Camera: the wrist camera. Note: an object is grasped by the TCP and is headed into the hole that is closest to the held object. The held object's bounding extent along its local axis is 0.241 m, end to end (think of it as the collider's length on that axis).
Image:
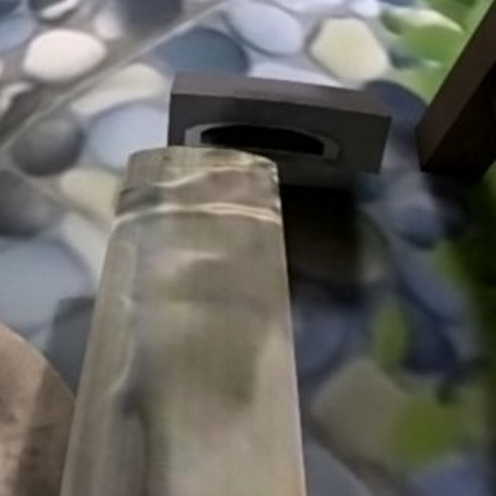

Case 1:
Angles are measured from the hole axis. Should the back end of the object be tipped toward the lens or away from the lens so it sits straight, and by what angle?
Toward the lens, 5.6°
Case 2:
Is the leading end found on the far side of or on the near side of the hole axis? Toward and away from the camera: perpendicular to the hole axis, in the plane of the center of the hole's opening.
Near side
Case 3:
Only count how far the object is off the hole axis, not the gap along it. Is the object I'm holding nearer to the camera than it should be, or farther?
It's nearer than it should be.
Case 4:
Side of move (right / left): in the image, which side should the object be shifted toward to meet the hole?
Right
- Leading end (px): x=202, y=159
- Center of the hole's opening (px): x=263, y=137
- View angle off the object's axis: 25.0 degrees
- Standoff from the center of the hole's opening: 51 mm
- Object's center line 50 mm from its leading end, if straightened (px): x=197, y=220
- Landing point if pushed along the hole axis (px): x=206, y=116
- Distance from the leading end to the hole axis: 23 mm
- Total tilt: 5.6 degrees
